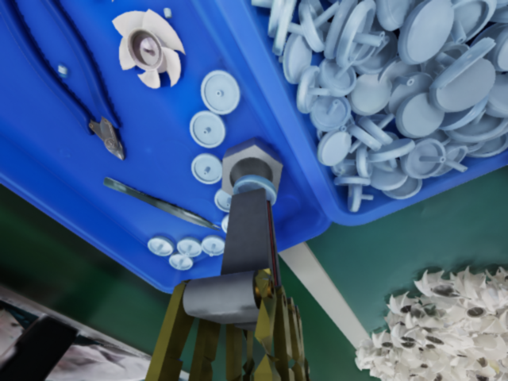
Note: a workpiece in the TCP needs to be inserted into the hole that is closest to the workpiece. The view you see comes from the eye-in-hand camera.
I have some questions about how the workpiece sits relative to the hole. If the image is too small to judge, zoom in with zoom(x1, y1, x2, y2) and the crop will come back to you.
zoom(220, 130, 320, 230)
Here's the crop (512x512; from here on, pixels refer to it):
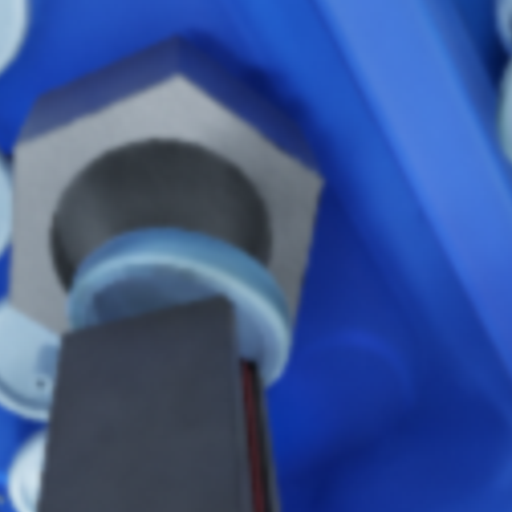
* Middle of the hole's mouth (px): (161, 246)
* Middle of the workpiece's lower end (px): (184, 304)
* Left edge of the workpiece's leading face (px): (82, 288)
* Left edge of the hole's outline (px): (49, 248)
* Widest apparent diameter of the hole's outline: 222 px
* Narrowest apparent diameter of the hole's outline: 202 px
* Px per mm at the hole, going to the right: 5.9
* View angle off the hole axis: 24 deg
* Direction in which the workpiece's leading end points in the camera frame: [0.22, -0.74, 0.64]
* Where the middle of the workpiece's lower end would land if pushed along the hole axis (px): (181, 237)
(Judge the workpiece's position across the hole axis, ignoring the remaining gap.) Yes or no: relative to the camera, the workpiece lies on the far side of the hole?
No
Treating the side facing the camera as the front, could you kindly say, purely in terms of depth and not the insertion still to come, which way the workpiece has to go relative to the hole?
Toward the back
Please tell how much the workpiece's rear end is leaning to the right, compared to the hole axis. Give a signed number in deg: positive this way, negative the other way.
-14
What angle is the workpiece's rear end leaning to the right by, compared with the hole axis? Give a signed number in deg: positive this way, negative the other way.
-14
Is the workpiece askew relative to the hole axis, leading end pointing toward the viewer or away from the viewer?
Toward
